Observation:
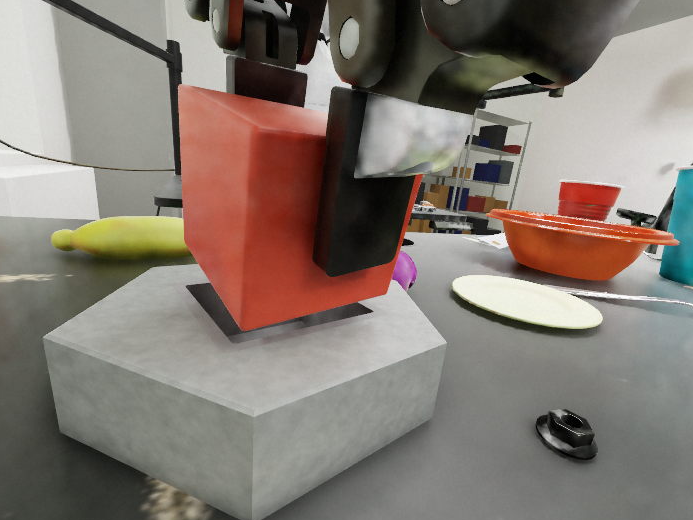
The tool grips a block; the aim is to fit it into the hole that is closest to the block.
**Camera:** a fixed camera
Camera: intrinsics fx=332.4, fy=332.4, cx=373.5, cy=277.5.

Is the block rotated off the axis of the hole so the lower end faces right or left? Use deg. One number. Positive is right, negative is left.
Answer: -4
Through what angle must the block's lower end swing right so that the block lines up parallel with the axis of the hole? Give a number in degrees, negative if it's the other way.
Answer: 4
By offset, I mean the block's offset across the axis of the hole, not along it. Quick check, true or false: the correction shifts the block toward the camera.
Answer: False
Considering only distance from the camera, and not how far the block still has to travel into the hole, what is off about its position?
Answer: It is too close to the camera
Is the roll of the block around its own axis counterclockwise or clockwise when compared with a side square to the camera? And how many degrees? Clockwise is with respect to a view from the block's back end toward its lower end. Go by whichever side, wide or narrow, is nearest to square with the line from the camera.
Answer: counterclockwise, 30°
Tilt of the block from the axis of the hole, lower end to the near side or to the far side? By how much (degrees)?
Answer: far side, 14°
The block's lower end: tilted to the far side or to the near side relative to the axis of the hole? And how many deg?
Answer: far side, 14°
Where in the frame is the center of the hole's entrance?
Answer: [278, 298]
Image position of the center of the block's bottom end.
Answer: [286, 269]
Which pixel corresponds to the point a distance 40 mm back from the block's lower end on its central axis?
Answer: [303, 134]
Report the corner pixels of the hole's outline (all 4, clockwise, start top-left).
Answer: [184, 285], [304, 272], [375, 311], [233, 344]
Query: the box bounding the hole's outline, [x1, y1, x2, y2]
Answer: [184, 272, 375, 344]
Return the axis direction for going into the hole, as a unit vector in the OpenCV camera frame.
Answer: [-0.12, 0.95, 0.29]
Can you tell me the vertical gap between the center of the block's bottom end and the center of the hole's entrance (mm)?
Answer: 13.8 mm
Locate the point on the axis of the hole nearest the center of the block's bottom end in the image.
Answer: [280, 260]
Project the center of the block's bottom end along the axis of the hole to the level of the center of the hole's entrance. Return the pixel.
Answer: [284, 310]
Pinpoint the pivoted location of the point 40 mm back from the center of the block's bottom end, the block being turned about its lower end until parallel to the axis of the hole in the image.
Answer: [292, 131]
